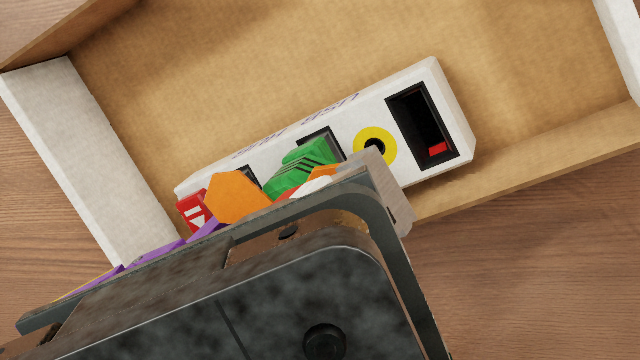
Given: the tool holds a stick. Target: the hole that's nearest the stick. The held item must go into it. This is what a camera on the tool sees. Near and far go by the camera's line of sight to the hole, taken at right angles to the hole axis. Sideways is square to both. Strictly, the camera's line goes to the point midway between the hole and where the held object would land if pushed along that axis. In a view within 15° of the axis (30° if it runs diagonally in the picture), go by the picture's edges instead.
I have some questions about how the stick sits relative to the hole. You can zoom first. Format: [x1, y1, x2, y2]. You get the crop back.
[300, 30, 520, 250]
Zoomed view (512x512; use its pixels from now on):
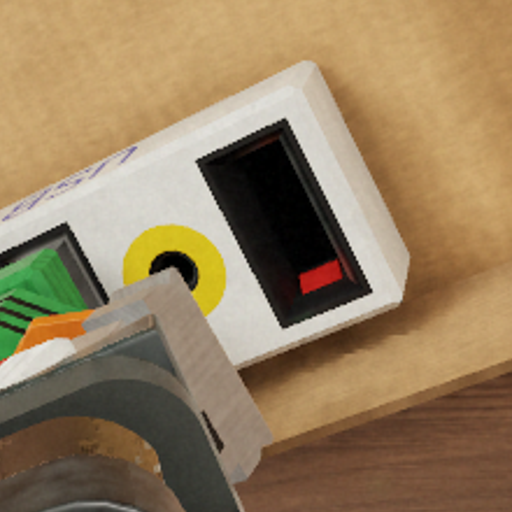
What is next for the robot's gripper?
Tilt the stick's rear end 8 deg right and 11 deg closer to the camera, pivoting on its leading end. Roll it 2 deg clockwise, as seen from its rear end. Shift the stick 0.0037 m right. Then slide it straight in.
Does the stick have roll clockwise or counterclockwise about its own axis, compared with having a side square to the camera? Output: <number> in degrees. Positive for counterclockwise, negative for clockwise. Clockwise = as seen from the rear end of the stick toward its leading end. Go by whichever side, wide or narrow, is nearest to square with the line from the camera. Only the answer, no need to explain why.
-25
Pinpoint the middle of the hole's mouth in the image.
(284, 226)
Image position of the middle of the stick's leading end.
(198, 360)
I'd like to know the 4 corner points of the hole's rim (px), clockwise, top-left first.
(206, 164), (281, 128), (361, 288), (286, 319)
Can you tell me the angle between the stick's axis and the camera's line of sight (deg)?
37 deg
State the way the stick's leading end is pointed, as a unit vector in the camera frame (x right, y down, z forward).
[0.47, -0.46, 0.75]
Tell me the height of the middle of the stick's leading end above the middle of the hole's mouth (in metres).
0.0785 m
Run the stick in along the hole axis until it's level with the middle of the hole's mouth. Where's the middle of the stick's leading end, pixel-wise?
(268, 219)
